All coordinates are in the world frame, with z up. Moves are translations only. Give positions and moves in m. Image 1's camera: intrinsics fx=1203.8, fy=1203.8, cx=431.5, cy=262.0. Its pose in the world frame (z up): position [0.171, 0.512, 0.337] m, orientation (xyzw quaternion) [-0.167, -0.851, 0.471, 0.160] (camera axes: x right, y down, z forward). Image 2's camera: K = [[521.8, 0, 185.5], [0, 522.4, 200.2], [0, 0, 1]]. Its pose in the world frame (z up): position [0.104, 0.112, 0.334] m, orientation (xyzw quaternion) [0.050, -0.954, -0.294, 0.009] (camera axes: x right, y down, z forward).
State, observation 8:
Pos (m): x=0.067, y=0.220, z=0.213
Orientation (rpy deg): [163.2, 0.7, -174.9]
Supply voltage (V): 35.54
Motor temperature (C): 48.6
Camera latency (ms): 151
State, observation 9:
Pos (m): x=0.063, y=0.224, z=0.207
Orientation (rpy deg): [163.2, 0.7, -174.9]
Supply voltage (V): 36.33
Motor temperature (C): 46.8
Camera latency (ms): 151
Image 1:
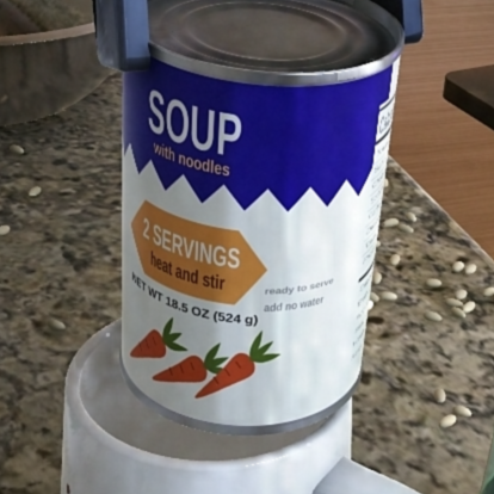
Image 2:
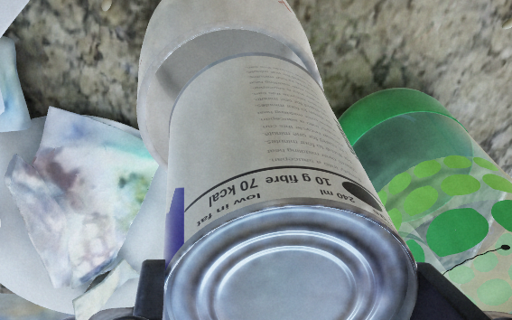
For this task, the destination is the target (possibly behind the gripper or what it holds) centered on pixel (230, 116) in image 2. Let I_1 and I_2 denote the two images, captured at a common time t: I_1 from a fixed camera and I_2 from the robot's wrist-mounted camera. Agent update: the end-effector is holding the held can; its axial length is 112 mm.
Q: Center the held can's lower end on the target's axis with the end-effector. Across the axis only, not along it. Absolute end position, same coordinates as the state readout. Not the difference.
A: x=0.072, y=0.221, z=0.207
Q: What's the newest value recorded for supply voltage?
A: 36.33 V
